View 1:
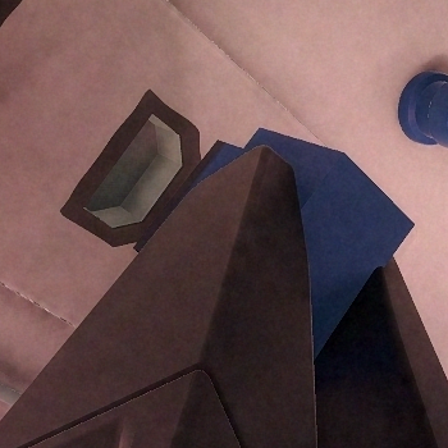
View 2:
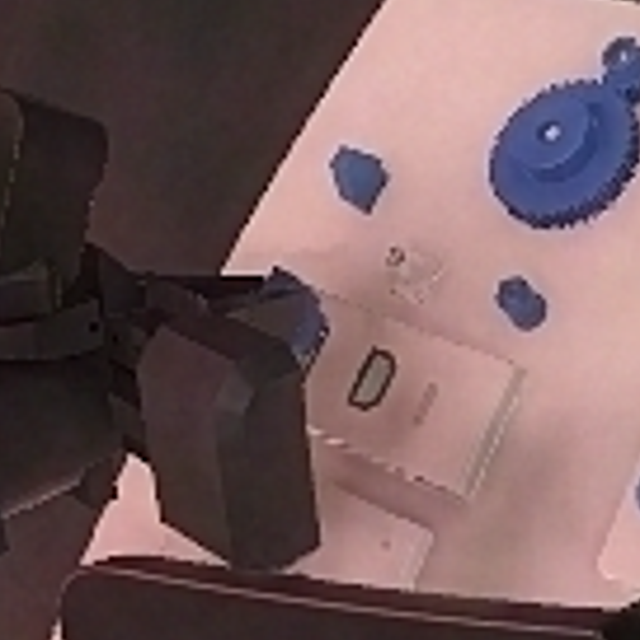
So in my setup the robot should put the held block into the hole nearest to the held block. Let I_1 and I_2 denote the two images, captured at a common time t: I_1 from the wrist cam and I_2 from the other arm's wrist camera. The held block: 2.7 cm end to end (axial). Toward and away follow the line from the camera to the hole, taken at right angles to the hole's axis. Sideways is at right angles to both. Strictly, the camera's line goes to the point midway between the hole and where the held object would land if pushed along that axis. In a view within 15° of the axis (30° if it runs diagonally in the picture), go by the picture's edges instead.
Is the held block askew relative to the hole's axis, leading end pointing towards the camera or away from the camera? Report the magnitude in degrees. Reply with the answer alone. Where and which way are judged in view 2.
1° towards

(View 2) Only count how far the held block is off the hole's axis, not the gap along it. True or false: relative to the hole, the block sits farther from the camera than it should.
True
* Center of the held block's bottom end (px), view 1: (198, 212)
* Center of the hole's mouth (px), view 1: (141, 177)
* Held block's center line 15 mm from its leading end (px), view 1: (257, 243)
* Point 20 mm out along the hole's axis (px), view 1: (193, 207)
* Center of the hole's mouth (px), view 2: (373, 380)
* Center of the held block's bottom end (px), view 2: (312, 335)
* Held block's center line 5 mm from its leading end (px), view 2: (304, 328)
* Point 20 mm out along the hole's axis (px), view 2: (344, 355)
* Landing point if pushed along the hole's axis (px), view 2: (361, 377)
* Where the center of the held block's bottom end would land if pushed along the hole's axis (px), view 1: (109, 160)
